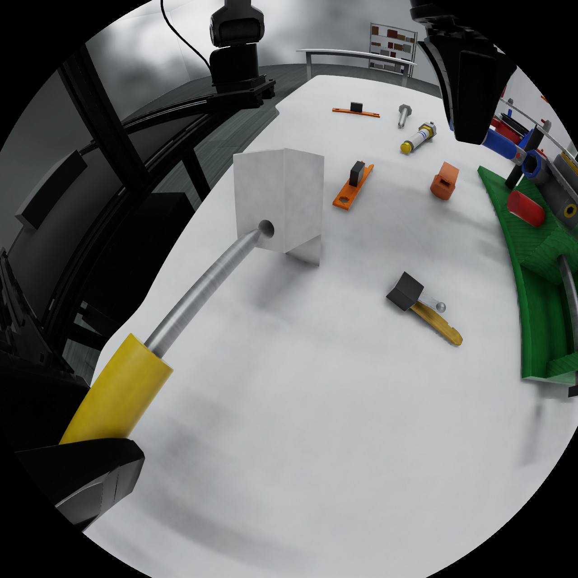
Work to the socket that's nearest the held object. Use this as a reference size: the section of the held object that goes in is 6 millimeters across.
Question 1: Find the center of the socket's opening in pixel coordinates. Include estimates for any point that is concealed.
(266, 229)
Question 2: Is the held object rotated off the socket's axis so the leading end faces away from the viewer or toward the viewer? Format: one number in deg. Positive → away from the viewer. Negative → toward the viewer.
-7
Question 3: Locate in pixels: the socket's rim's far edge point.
(259, 231)
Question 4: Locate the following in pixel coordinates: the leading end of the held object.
(258, 231)
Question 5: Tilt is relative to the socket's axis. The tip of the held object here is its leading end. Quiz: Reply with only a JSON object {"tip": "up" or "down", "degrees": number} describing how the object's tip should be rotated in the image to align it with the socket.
{"tip": "down", "degrees": 20}
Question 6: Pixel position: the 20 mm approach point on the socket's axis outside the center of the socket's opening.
(227, 244)
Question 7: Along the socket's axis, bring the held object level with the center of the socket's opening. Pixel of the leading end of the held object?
(269, 227)
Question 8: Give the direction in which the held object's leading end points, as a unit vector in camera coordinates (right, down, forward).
[0.47, -0.71, 0.53]
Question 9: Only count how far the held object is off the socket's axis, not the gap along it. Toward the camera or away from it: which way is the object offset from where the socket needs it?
Toward
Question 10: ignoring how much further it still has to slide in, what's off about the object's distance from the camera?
it's too close
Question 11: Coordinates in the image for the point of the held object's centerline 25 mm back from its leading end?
(210, 280)
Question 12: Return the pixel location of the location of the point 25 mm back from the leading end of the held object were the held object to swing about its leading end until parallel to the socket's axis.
(200, 253)
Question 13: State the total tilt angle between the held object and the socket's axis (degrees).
21
